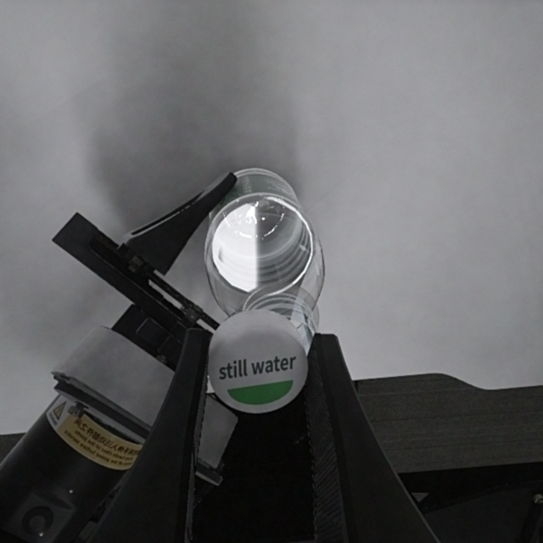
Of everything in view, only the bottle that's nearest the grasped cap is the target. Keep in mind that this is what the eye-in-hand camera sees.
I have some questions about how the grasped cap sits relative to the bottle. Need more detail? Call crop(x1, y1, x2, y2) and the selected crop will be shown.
crop(150, 250, 360, 460)
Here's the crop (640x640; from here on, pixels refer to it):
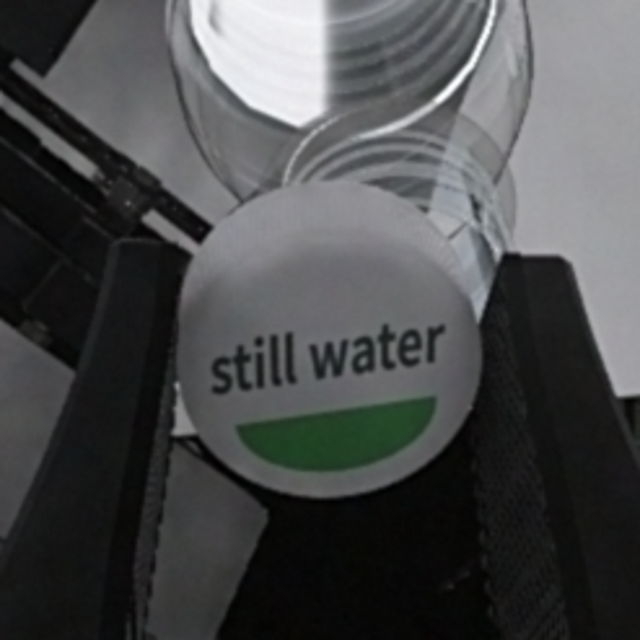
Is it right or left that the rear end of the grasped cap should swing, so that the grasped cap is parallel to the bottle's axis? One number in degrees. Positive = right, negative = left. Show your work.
Leading end at (325, 312)
10 mm back along its center line: (330, 361)
If it were straight, that would be at (331, 368)
The difference has a component of 0.2 px left
At about 9.87 px/mm, that's 0.2 / 9.87 = 0.0 mm
Its rear end leans asin(0.0 / 10) = 0° that way
So: 0
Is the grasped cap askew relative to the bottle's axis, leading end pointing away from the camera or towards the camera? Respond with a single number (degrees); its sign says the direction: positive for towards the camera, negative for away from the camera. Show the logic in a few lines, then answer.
If it were straight, the grasped cap would be seen about 34° from end-on
It's seen about 30° from end-on
Its rear end leans 34 - 30 = 4° towards the camera, so its leading end points away from the camera
So: -4
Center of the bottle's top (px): (402, 296)
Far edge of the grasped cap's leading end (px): (345, 433)
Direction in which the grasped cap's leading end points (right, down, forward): [-0.08, -0.32, 0.94]
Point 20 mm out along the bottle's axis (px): (425, 412)
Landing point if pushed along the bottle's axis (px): (324, 301)
